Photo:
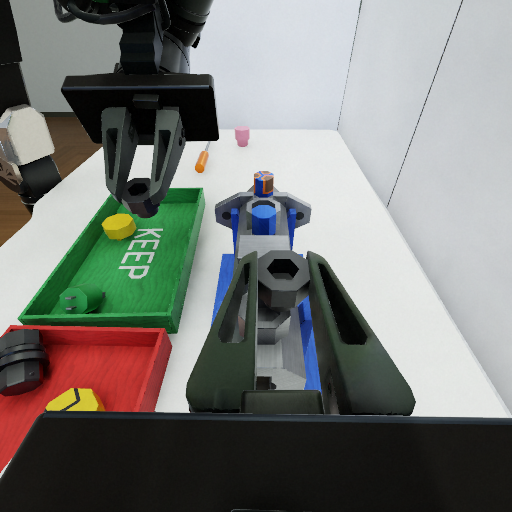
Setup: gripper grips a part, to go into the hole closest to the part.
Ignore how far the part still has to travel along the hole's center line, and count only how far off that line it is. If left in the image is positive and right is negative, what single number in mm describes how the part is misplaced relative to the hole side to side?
-7.8 mm
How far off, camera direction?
1.9 mm too far from the camera.
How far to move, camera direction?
1.9 mm toward the camera.
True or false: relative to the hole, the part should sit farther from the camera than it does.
False
